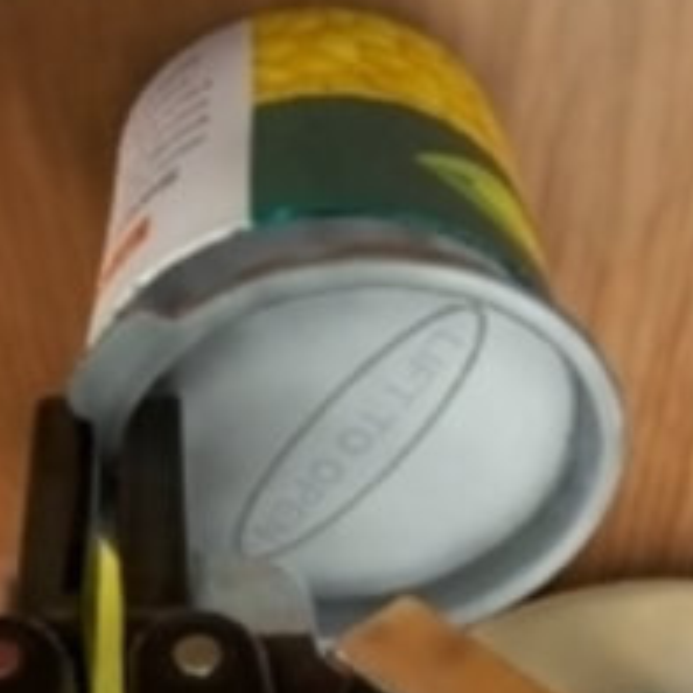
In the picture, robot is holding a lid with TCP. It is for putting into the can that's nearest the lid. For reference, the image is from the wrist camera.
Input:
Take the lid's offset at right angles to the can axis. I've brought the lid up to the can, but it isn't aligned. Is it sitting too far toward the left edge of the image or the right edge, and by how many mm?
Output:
The right edge, 2.7 mm
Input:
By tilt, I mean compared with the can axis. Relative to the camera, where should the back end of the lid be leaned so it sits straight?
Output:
Away from the camera
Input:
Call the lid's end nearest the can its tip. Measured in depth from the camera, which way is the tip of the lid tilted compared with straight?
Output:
Away from the camera
